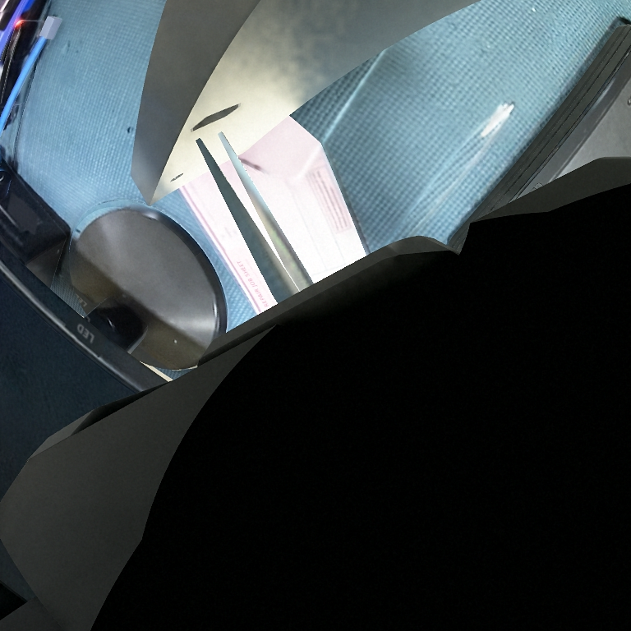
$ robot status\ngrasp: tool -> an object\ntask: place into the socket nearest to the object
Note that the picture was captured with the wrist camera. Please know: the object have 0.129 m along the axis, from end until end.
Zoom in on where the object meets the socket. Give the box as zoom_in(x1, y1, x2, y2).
zoom_in(120, 100, 270, 250)
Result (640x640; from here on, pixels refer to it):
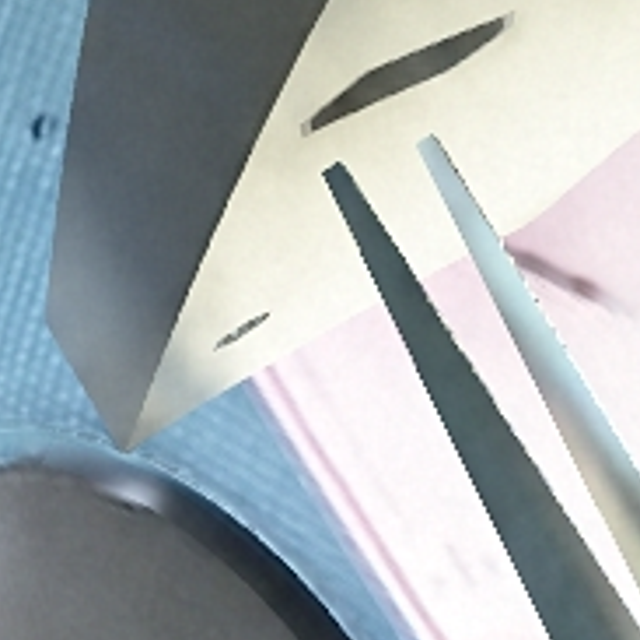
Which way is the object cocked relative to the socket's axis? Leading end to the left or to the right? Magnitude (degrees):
0 degrees
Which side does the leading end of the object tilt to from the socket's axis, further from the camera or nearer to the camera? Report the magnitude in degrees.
further, 14 degrees
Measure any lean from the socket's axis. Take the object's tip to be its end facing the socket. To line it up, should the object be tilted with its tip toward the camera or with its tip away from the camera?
Tilt it 14° with its tip toward the camera.
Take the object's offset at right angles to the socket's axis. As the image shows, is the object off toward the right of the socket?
No
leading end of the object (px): [378, 151]
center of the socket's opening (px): [408, 71]
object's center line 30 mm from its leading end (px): [578, 499]
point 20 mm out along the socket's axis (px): [542, 301]
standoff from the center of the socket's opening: 4 mm
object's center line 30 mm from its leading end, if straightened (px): [583, 502]
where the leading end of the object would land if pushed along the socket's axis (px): [351, 105]
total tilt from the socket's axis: 14 degrees
